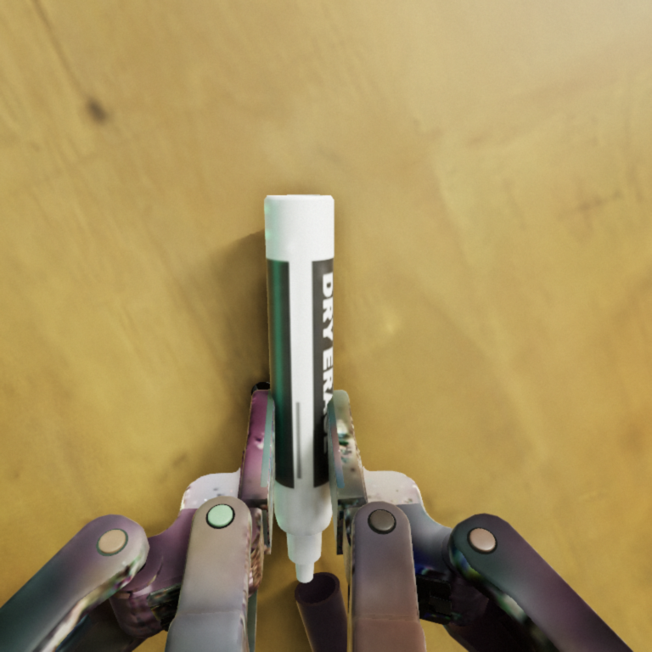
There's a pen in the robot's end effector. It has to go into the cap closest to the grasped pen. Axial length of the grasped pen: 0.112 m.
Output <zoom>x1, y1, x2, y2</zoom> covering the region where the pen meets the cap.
<zoom>210, 462, 400, 652</zoom>
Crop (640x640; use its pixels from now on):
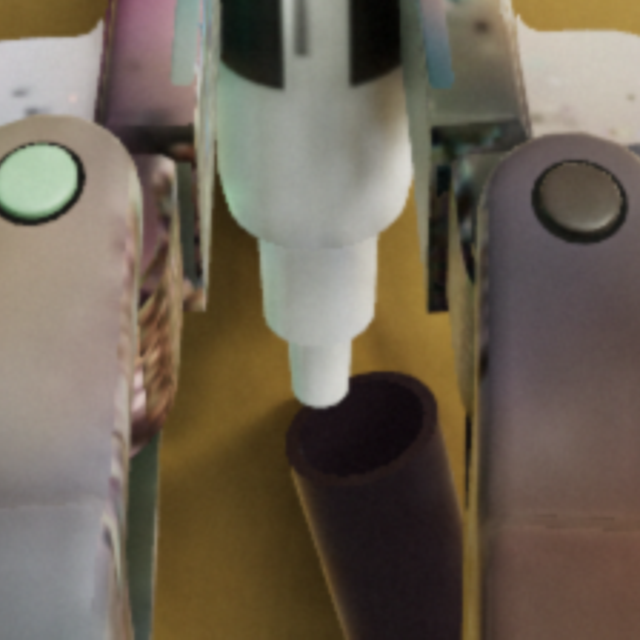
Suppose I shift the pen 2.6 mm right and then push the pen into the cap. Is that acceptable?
No. Swing the pen's rear end 12° left and 6° away from the camera, pivoting on its leading end. Then make that move, and slide it straight in.
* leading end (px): (320, 386)
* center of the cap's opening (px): (361, 426)
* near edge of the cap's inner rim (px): (374, 470)
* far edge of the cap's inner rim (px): (349, 386)
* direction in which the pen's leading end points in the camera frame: [0.00, 0.96, 0.26]
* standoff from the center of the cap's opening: 5.8 mm
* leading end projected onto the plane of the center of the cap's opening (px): (335, 440)
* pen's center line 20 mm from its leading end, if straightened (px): (266, 193)
